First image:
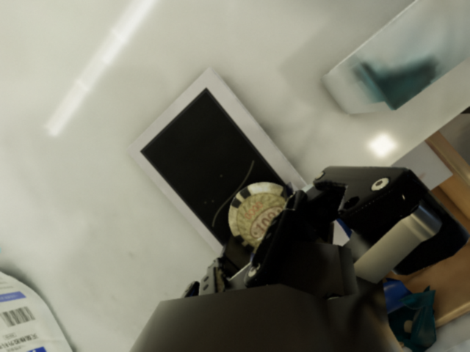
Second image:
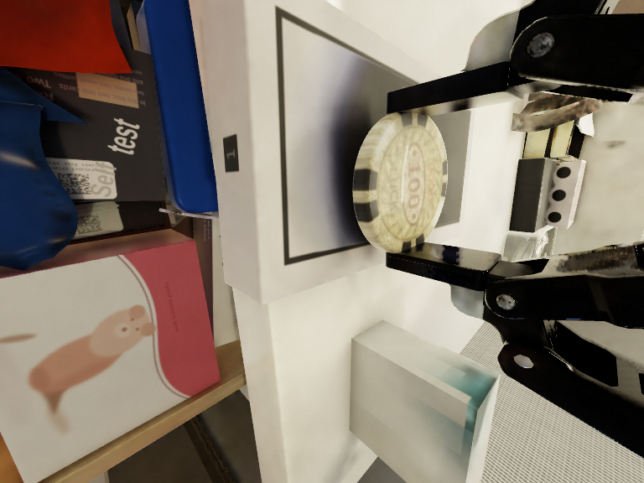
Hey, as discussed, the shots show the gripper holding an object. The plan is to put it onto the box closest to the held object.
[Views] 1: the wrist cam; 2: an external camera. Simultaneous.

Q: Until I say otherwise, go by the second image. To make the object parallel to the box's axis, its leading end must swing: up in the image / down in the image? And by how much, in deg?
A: Down, 1°

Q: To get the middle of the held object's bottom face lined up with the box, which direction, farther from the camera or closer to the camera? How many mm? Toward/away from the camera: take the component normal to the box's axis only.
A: Farther, 27.2 mm

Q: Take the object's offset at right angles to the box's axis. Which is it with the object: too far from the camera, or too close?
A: Too close to the camera, 27.2 mm.

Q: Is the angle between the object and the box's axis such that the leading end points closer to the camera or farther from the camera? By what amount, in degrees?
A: Farther, 2°

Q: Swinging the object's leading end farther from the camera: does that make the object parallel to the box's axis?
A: No
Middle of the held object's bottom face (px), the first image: (266, 218)
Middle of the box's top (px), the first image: (236, 195)
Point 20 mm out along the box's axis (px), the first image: (232, 203)
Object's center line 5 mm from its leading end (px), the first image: (266, 221)
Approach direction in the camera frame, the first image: [0.14, -0.23, 0.96]
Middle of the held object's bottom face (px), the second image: (399, 185)
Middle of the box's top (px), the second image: (408, 164)
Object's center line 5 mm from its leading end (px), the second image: (410, 186)
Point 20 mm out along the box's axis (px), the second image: (448, 162)
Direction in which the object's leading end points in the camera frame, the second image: [-0.65, -0.17, 0.74]
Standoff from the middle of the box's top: 11.4 mm
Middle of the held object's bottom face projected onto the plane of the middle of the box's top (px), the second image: (377, 185)
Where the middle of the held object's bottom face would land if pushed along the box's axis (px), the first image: (266, 212)

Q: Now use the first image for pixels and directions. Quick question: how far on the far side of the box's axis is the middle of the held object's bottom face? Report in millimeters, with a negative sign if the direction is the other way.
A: 8.7

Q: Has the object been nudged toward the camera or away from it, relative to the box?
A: Away from it

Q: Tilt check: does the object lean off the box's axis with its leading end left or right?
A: Left
